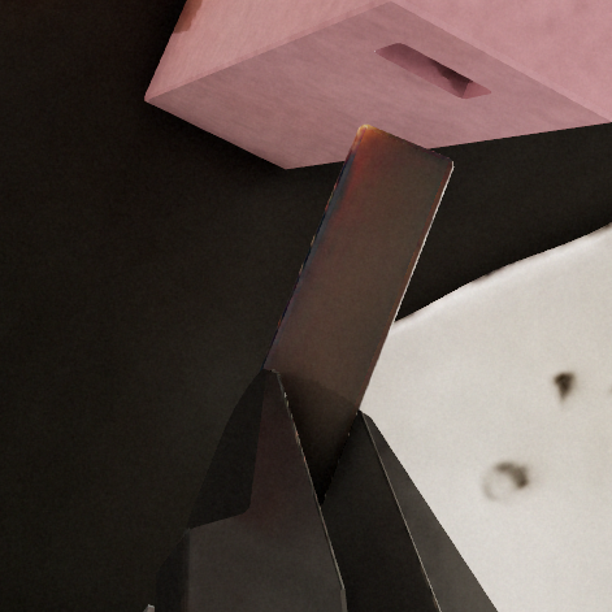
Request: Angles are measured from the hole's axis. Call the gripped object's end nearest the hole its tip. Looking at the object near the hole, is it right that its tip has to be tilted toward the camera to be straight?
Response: Yes

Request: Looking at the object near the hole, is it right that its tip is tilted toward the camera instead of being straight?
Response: No

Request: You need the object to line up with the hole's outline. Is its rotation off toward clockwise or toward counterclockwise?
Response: It's off toward counterclockwise.

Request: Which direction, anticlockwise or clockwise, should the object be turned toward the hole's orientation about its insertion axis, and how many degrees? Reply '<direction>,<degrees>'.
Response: clockwise,19

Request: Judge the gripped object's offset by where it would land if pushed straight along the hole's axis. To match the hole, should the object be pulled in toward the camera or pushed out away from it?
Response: Pulled in

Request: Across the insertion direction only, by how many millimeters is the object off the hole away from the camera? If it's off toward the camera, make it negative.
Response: +3.2 mm

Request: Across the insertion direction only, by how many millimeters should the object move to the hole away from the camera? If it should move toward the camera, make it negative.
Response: -3.2 mm

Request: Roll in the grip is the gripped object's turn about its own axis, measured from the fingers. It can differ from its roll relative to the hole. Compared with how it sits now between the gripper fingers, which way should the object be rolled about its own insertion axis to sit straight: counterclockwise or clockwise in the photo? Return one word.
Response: clockwise

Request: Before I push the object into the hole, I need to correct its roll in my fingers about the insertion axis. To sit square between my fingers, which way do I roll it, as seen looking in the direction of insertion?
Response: Clockwise

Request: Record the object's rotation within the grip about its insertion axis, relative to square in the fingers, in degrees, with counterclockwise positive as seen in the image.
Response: +19°
